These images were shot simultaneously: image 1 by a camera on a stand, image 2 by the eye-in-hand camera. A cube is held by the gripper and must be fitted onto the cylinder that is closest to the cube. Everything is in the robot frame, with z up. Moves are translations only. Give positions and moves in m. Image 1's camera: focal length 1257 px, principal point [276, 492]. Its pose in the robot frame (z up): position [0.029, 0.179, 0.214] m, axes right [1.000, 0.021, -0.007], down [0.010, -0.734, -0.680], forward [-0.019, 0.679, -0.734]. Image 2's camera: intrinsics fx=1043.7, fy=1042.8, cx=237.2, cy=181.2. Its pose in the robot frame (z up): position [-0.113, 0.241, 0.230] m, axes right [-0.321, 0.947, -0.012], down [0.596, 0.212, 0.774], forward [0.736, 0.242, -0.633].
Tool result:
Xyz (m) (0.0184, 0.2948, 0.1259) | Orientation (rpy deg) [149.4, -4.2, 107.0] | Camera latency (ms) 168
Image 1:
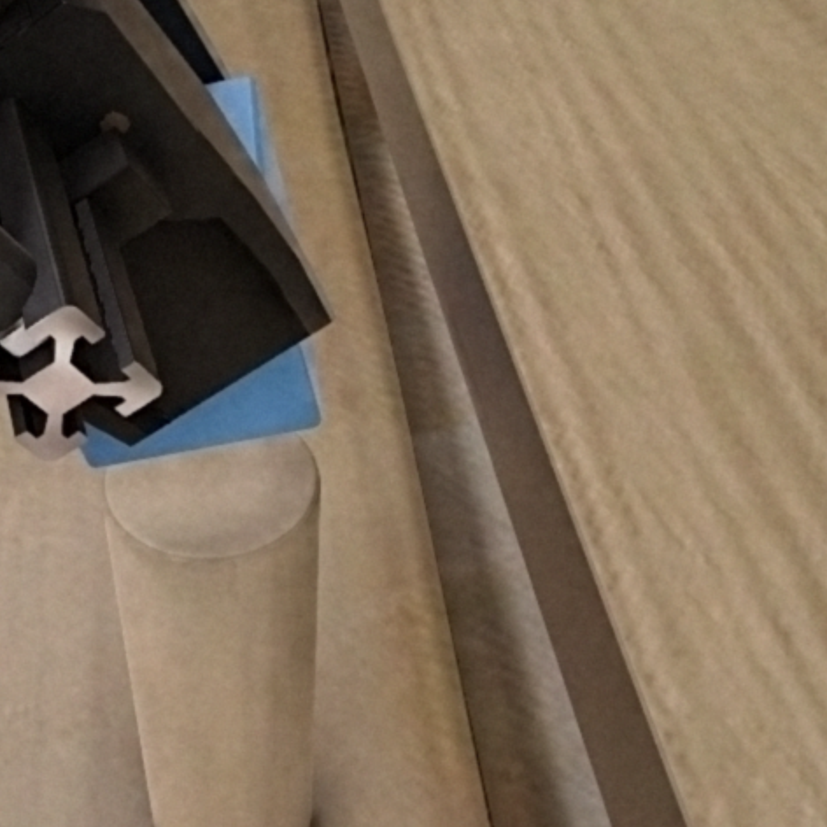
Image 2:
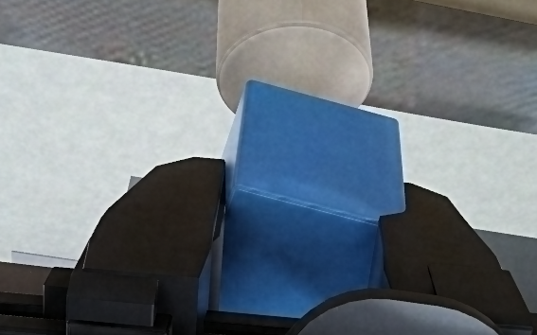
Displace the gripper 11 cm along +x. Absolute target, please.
(0.1284, 0.2948, 0.1259)

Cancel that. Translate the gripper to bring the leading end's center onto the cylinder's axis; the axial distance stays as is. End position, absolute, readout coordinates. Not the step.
(0.0186, 0.2944, 0.1259)
